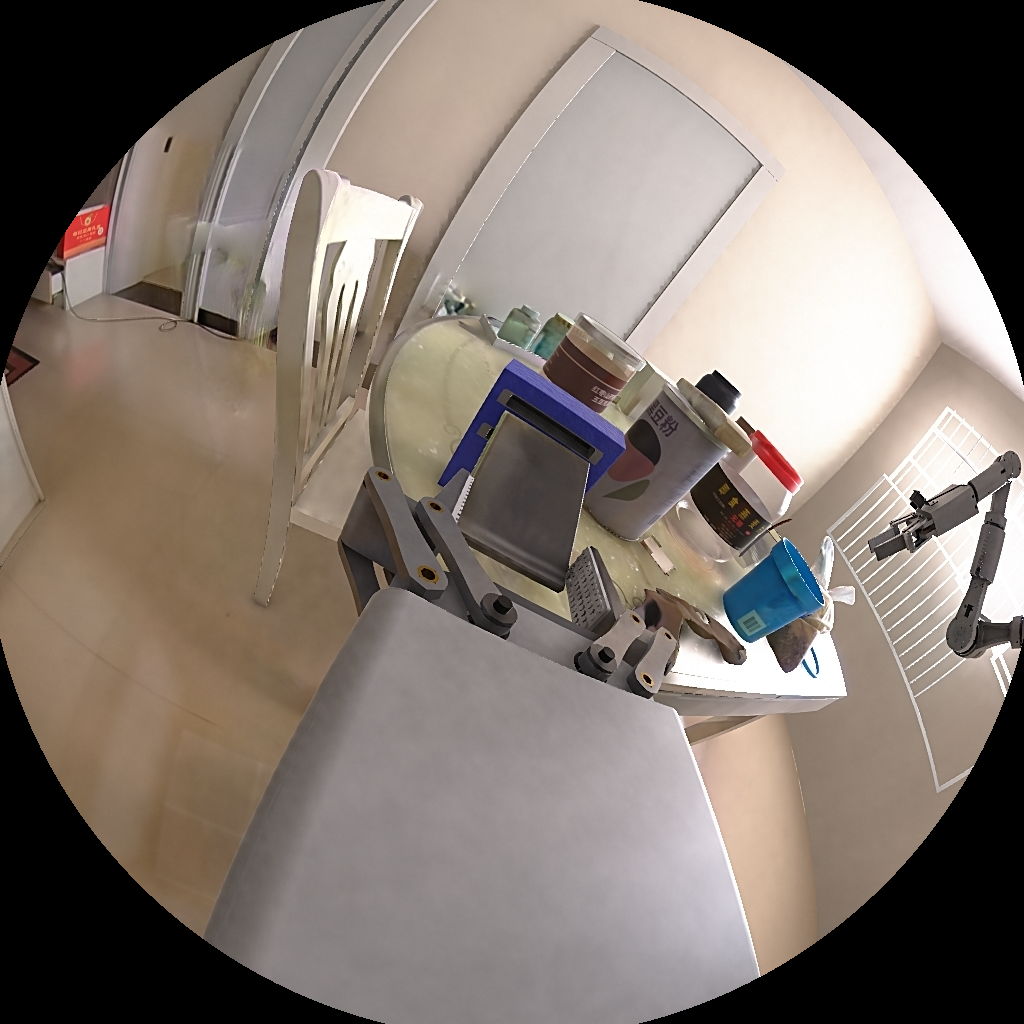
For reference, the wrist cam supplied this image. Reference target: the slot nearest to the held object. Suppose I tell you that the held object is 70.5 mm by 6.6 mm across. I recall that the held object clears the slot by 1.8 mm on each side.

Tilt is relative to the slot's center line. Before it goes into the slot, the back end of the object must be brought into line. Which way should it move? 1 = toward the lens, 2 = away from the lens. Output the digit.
1
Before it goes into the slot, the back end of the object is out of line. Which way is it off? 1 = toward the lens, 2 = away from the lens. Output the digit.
2
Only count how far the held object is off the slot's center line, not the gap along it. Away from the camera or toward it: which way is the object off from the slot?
away
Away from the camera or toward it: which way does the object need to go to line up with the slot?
toward
